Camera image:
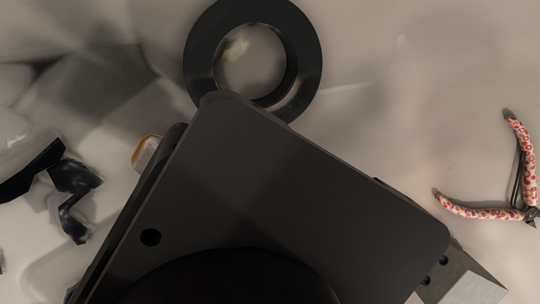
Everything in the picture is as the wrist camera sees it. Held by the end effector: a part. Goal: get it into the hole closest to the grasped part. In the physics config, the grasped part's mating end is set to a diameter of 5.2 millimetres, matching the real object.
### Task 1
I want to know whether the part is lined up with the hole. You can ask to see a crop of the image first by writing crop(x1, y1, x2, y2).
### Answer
crop(370, 204, 470, 304)
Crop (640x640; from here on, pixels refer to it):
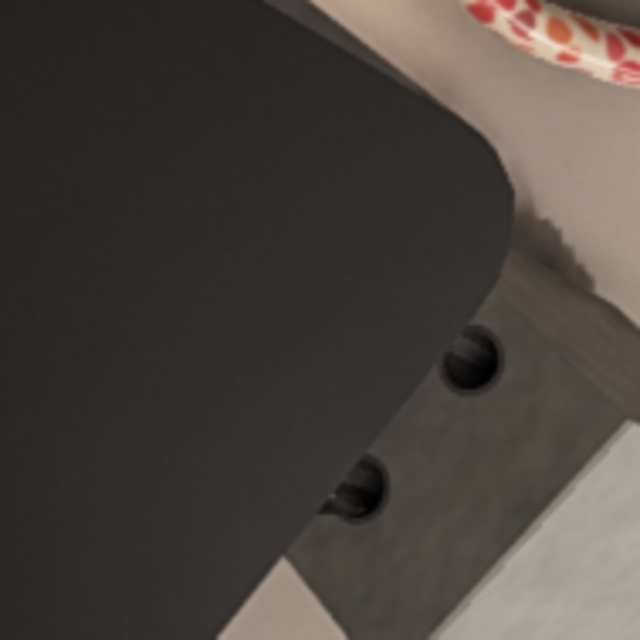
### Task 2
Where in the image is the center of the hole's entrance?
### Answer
(358,488)
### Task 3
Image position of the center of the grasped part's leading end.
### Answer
(359,507)
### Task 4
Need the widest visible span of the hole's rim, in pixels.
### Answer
60 px
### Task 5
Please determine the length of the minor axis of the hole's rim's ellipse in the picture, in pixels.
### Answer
51 px
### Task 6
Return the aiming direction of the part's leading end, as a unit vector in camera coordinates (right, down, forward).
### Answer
[0.81, 0.44, 0.38]
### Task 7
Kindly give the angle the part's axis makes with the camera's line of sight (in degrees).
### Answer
38 degrees
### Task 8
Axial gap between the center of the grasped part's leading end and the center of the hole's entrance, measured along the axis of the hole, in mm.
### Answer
3.0 mm
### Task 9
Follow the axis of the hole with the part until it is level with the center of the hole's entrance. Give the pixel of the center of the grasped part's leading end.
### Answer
(377,516)
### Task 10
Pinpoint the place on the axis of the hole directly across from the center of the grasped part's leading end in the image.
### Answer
(340,479)
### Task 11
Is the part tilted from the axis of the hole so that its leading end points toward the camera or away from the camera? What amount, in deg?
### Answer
0 degrees
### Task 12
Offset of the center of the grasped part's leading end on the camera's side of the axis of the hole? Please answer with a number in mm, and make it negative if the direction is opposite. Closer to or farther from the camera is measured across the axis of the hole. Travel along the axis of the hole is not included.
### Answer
3.2
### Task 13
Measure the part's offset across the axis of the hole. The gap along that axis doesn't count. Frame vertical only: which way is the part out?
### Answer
Toward the bottom
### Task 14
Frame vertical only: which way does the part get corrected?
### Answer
Toward the top
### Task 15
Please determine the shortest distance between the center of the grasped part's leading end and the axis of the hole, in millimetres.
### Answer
3.7 mm
